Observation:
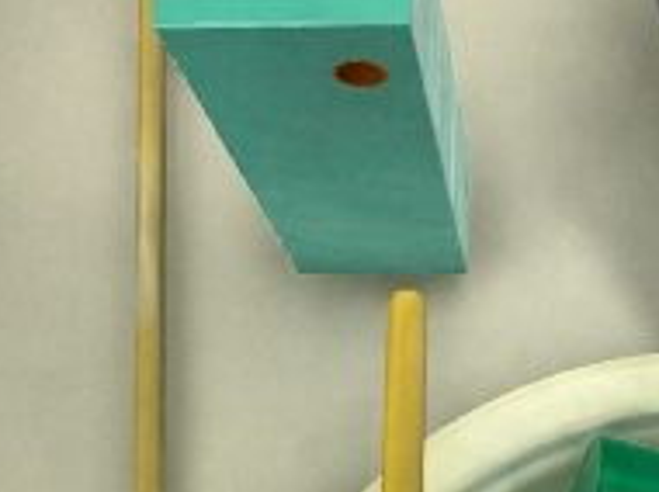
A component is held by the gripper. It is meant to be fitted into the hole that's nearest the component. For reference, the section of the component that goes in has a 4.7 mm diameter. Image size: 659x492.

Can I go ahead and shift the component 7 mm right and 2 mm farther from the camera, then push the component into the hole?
Not yet. That move goes the wrong way. Move the component 7 mm left and 2 mm farther from the camera. Then push it straight in.
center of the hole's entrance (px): (360, 74)
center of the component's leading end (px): (408, 294)
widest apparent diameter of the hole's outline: 49 px
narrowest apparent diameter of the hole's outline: 23 px
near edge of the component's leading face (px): (408, 288)
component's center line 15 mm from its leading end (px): (404, 419)
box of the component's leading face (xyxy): [388, 288, 427, 300]
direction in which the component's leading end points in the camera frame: [0.02, -0.97, 0.23]
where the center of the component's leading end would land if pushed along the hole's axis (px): (417, 67)
